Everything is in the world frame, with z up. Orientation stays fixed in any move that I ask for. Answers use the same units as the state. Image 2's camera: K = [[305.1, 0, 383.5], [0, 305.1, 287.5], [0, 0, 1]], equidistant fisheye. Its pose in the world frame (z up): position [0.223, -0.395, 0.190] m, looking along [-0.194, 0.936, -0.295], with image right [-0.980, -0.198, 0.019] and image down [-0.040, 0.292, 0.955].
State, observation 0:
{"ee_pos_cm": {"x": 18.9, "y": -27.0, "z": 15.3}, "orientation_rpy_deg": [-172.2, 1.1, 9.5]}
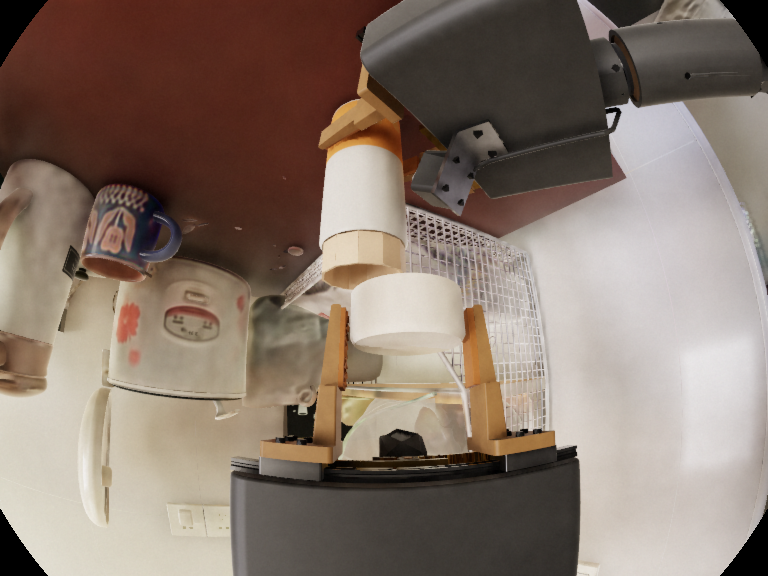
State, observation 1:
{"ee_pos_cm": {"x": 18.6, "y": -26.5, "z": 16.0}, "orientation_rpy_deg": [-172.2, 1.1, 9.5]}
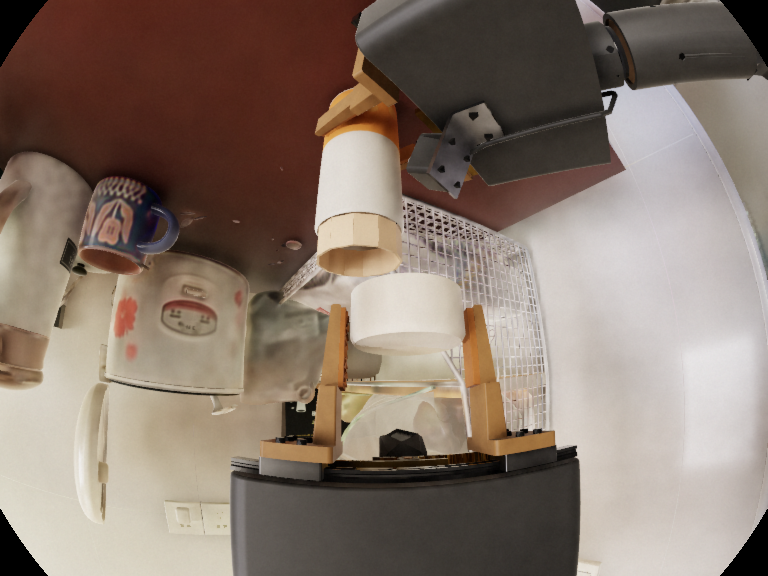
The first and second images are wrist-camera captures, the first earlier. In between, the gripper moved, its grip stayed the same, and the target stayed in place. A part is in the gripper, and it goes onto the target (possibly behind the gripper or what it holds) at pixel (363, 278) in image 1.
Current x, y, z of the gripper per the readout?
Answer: {"x": 18.6, "y": -26.5, "z": 16.0}
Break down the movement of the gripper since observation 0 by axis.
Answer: {"x": -0.3, "y": 0.5, "z": 0.7}
